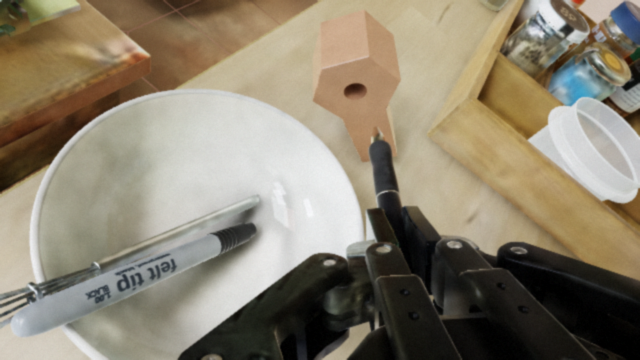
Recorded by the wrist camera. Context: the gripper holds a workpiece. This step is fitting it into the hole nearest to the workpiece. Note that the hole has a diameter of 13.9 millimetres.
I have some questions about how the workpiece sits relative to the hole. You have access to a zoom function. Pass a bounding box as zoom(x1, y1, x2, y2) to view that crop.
zoom(290, 50, 450, 210)
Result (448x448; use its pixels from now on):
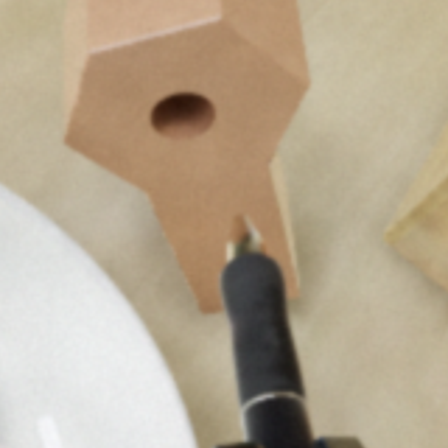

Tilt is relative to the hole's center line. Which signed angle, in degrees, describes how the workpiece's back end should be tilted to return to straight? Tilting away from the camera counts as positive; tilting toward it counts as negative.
+7°

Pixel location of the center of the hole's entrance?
(183, 116)

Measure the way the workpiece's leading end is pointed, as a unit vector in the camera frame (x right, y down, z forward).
[-0.03, -0.79, 0.61]

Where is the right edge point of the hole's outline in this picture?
(215, 112)

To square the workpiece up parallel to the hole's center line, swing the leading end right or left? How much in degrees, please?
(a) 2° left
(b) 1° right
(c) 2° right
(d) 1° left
c

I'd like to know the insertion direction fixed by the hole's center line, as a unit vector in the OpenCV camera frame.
[-0.01, -0.86, 0.51]

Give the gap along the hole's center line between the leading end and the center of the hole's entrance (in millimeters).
30.6 mm

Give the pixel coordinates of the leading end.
(240, 218)

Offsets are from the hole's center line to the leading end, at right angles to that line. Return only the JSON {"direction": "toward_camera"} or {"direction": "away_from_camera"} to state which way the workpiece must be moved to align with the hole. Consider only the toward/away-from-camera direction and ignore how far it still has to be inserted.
{"direction": "away_from_camera"}

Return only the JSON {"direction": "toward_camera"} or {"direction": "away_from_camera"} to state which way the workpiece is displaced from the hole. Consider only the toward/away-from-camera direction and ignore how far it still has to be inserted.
{"direction": "toward_camera"}

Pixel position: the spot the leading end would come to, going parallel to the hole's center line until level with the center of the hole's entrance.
(228, 104)

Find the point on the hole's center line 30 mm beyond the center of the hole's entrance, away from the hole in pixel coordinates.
(191, 227)

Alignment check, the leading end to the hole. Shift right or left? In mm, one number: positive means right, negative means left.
-9.7

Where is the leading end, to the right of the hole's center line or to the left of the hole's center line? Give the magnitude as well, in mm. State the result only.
right, 9.7 mm

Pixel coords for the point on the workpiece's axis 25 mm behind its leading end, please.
(257, 316)

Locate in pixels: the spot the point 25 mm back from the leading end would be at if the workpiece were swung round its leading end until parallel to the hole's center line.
(252, 325)

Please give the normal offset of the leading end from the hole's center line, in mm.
9.9 mm

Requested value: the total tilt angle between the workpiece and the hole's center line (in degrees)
7°
